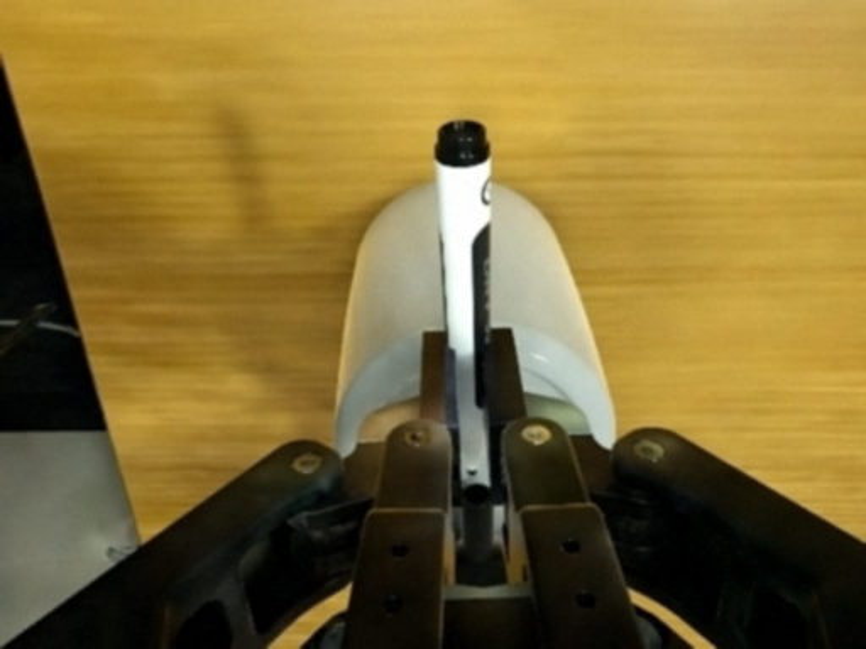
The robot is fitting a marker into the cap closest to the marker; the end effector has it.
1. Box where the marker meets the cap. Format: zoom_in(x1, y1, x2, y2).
zoom_in(310, 370, 560, 620)
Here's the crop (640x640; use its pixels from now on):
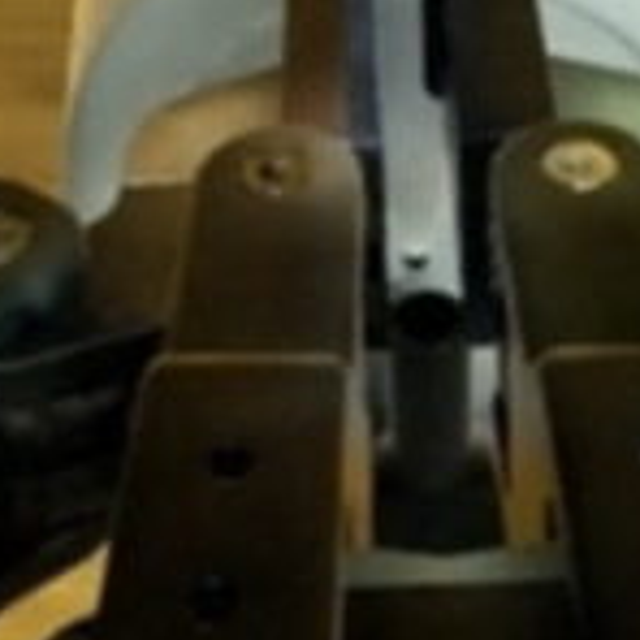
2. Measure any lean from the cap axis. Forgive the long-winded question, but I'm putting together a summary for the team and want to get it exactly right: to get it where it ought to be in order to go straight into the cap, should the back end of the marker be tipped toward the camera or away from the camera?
Away
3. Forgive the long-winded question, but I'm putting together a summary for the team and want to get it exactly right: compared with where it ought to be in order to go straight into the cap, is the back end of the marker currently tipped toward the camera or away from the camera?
Toward
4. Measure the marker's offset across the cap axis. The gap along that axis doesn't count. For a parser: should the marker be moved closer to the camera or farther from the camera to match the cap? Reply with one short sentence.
It should be moved farther from the camera.
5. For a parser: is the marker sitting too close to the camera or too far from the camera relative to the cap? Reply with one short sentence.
It is too close to the camera.
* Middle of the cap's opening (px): (426, 318)
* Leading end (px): (415, 270)
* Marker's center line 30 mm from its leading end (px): (409, 56)
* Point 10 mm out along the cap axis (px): (424, 247)
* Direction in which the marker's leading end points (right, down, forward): [0.05, 0.80, 0.60]
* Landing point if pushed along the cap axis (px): (420, 370)
